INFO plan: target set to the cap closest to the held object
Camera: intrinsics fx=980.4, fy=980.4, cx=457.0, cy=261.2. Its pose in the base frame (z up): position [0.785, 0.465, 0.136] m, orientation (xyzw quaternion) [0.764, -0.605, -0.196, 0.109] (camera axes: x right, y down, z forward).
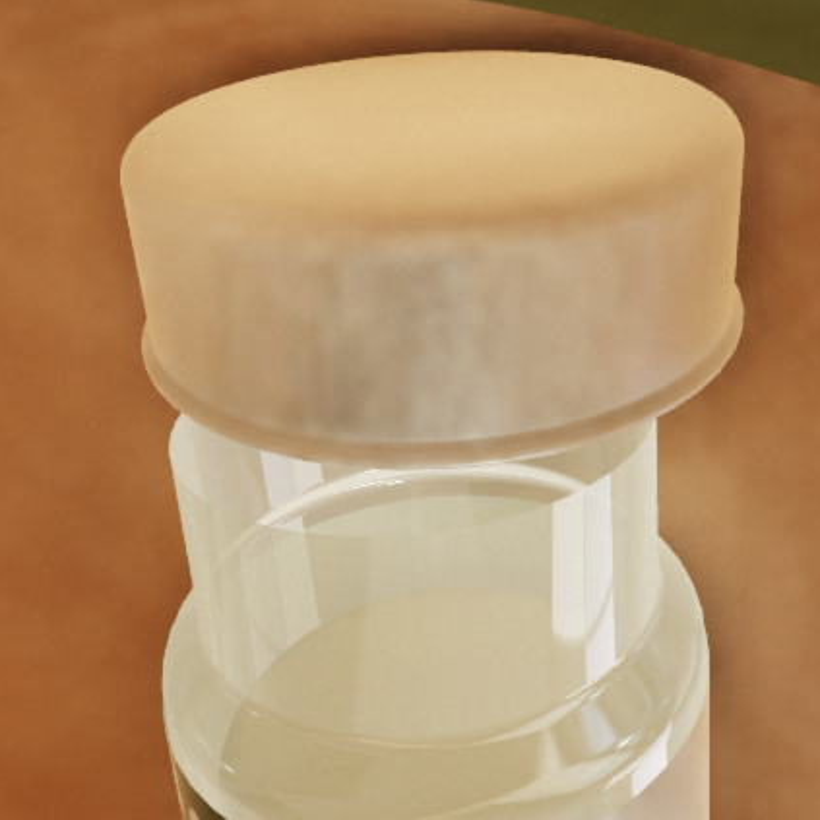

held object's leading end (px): (413, 401)
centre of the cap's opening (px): (442, 299)
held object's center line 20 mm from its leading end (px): (434, 625)
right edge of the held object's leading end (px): (648, 380)
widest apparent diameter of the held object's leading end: 487 px
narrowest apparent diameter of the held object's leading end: 213 px
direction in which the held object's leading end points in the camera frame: [-0.07, -0.95, -0.30]
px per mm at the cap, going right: 14.3
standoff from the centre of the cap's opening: 0.0092 m
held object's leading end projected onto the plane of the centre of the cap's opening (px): (405, 291)
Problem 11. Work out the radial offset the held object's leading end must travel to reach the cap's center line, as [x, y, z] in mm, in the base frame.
[0.7, -2.9, 1.1]
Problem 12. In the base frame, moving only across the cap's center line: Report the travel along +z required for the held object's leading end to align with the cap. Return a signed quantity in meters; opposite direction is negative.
0.0011
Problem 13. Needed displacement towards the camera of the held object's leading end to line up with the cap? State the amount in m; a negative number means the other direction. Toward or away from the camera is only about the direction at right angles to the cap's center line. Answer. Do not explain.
0.0018
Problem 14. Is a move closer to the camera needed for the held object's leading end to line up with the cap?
yes
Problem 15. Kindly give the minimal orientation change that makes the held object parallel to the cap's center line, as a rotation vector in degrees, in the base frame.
[1, -6, -2]
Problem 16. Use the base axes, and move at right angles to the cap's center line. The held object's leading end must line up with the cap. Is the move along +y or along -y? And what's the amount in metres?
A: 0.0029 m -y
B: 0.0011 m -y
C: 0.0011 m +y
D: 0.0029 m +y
A
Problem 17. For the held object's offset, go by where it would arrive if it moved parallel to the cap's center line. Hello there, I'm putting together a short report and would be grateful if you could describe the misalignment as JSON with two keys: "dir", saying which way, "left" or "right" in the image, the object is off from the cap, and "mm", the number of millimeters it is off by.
{"dir": "left", "mm": 2.6}
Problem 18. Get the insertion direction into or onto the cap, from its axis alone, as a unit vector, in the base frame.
[0.97, 0.24, 0.00]
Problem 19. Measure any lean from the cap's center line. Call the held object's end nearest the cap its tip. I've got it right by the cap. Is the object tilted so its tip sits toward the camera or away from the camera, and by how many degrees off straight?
Tip away from the camera, 6.4°
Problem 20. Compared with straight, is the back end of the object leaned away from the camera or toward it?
Toward the camera
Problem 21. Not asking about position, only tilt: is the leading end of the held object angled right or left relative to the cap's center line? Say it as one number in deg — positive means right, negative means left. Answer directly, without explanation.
-1.1
